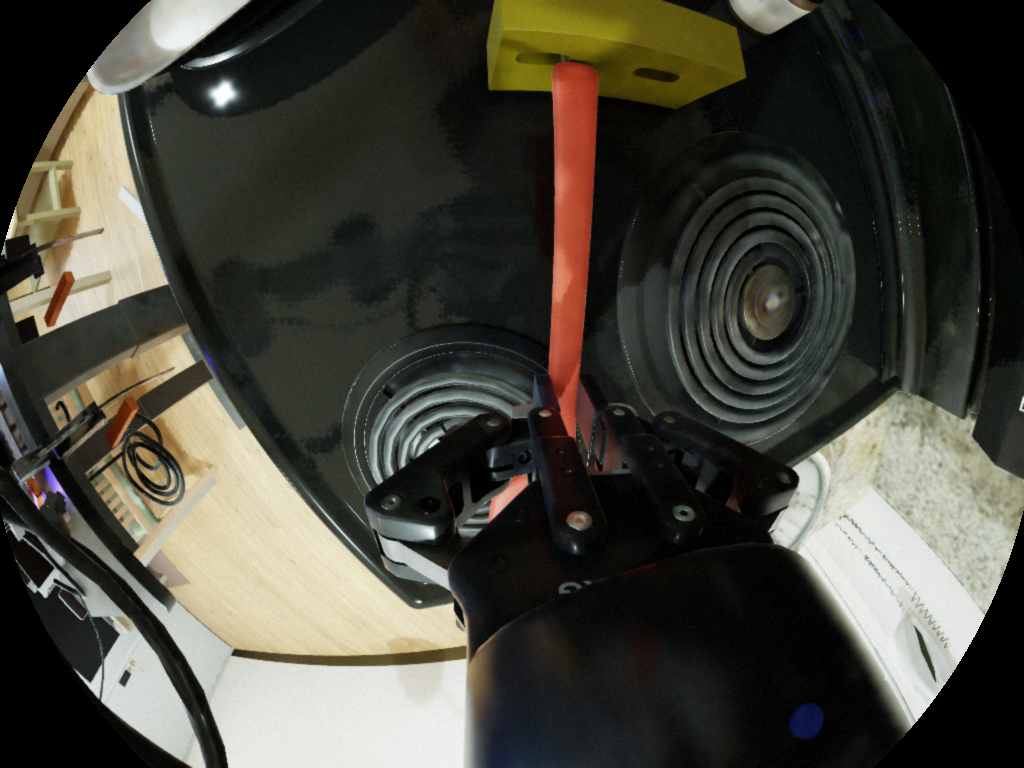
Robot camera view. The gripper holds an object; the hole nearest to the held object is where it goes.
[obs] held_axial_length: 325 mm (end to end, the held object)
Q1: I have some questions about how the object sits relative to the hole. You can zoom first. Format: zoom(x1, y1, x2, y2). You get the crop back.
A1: zoom(470, 20, 670, 220)
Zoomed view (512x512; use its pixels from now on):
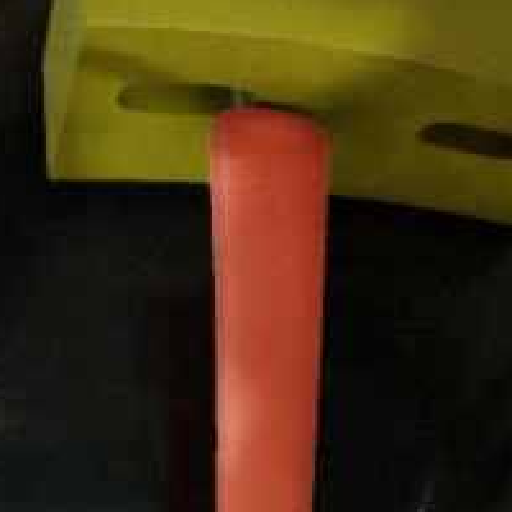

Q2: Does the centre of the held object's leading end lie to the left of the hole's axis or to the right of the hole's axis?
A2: right

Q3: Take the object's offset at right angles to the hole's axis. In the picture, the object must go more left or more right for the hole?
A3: More left
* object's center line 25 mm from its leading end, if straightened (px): (280, 239)
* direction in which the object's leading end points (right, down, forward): [0.02, -0.91, -0.40]
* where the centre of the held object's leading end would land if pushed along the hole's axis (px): (267, 96)

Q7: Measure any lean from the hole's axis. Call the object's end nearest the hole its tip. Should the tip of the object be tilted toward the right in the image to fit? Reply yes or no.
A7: no

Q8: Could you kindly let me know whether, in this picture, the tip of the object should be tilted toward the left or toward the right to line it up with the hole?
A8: The tip should be tilted toward the left.
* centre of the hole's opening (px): (187, 99)
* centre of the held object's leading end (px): (269, 114)
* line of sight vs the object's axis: 63 degrees
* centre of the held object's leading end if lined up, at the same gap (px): (188, 117)

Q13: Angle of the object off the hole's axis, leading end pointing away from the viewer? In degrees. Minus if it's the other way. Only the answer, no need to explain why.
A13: 0
